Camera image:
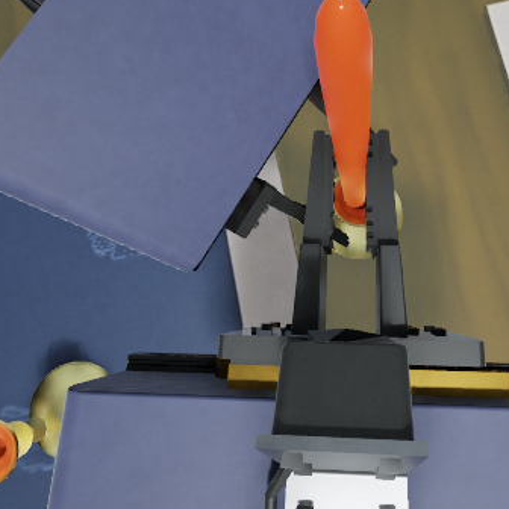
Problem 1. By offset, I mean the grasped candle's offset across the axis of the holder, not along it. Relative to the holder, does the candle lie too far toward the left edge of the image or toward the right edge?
It lies too far toward the left edge.
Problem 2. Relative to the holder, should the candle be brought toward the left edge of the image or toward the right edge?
It should be brought toward the right edge.
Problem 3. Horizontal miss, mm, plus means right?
-3 mm
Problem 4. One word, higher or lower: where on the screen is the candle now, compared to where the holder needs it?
lower
